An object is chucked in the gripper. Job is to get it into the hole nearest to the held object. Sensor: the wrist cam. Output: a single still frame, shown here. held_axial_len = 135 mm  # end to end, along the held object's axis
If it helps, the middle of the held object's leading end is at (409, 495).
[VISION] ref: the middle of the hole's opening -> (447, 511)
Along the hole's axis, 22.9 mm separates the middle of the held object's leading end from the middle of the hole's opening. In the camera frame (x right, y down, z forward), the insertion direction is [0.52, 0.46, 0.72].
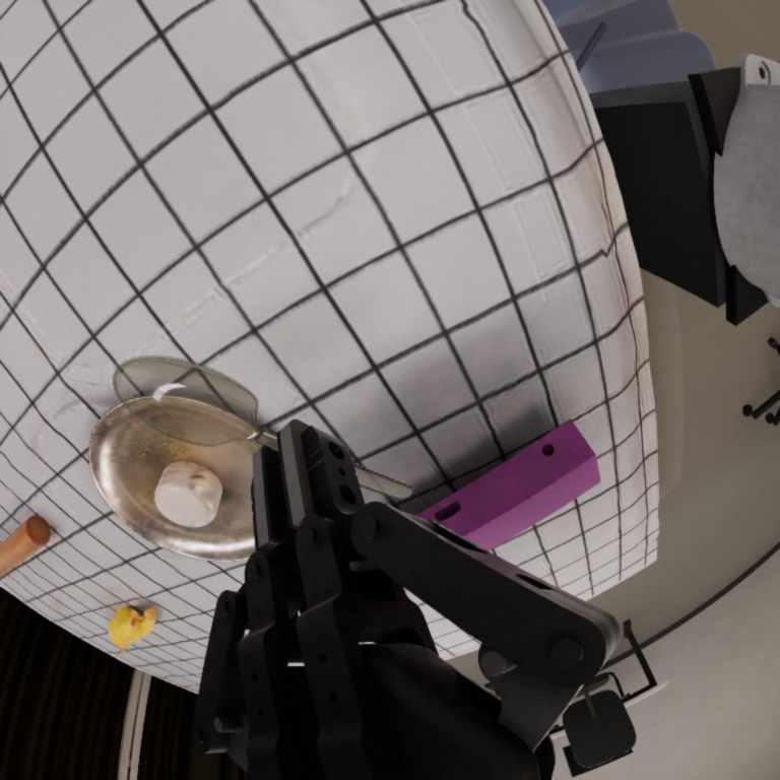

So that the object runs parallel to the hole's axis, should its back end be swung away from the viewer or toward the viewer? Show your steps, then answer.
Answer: If it were straight, the object would be seen about 33° from end-on
It's seen about 37° from end-on
Its back end leans 37 - 33 = 4° away from the viewer, so its leading end points toward the viewer
=> Toward
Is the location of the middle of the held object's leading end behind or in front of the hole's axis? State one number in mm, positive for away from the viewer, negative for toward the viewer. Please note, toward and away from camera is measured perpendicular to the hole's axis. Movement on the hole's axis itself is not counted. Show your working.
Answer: Leading end at (409, 495), hole at (447, 511)
Gap along the axis ≈ 22.9 mm
Pushed straight in, it lands at (430, 505)
Its miss has a component of 17.8 px away from the viewer
Scale that way ≈ 1.72 px/mm
Offset = 17.8 / 1.72 = 10.3 mm
=> 10.3
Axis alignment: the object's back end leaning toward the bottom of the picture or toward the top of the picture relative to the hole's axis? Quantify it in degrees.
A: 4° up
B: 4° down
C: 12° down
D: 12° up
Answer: B
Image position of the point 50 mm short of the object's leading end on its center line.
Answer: (334, 466)
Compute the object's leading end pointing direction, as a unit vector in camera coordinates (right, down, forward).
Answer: [0.60, 0.41, 0.69]
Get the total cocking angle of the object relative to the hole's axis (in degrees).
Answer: 6°
